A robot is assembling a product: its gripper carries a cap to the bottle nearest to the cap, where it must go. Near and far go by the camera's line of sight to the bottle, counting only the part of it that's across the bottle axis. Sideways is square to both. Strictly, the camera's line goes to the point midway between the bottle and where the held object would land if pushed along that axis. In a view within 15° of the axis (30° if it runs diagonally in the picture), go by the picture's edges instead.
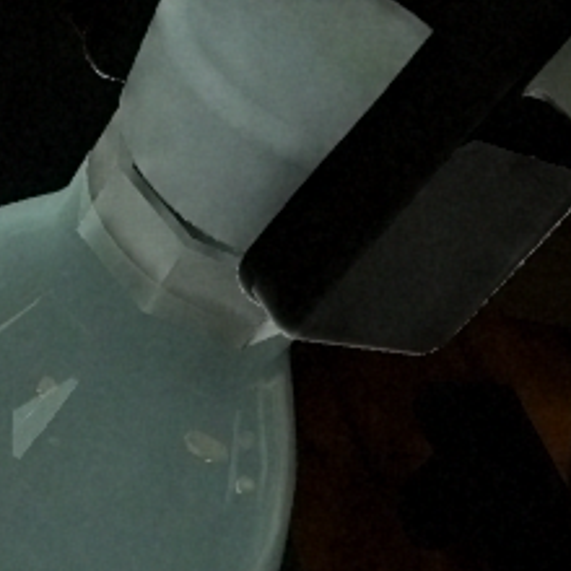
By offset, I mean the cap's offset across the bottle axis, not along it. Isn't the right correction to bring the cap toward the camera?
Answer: Yes
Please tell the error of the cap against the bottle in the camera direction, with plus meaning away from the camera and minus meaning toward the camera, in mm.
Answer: +0.9 mm
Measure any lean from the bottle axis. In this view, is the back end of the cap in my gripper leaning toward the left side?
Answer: Yes
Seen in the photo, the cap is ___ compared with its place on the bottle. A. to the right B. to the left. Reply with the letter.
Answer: A
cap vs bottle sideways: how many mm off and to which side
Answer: 1.8 mm, right
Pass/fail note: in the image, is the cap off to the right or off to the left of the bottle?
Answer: Off to the right
